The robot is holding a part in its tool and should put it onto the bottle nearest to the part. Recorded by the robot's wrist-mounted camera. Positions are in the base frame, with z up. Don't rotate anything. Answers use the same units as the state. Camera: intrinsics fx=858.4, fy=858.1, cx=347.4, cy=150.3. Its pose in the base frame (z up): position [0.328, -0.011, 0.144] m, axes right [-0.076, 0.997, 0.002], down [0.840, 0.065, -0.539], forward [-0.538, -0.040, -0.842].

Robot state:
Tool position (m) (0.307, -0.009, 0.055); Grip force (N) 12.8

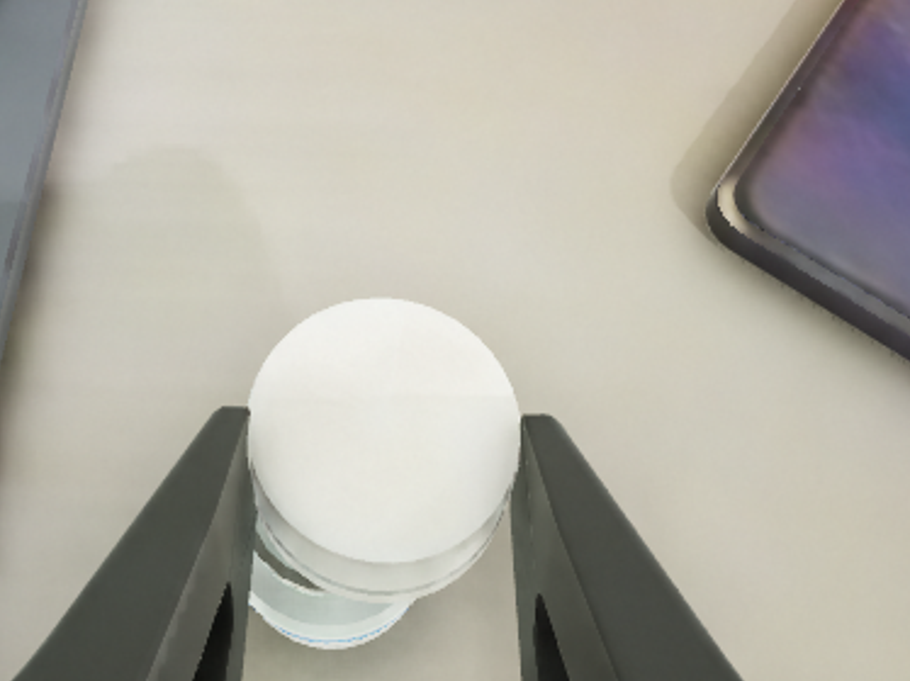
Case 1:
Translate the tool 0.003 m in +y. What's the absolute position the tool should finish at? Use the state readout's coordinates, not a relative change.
(0.307, -0.006, 0.055)
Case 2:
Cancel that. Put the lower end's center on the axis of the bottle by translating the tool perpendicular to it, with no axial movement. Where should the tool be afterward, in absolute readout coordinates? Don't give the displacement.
(0.309, -0.014, 0.055)
